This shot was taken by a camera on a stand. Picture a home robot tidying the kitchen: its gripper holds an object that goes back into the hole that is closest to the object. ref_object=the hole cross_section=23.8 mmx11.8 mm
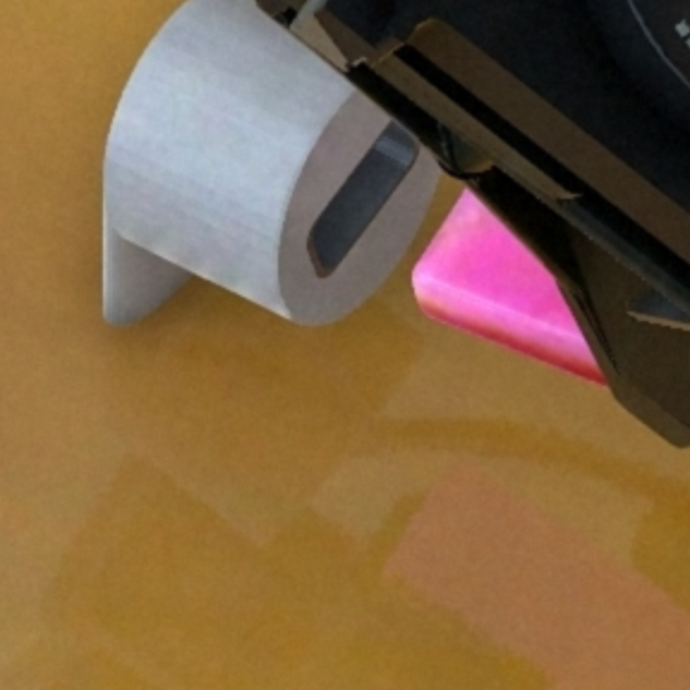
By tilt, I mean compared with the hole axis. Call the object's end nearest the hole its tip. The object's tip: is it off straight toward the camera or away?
Toward, by 4°.
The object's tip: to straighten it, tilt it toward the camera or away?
Away, by 4°.
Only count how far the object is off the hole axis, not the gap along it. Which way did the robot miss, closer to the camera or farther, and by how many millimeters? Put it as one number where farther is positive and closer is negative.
-3 mm
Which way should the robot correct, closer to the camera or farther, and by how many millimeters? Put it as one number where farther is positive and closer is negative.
+3 mm
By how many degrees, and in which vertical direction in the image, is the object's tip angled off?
3° down
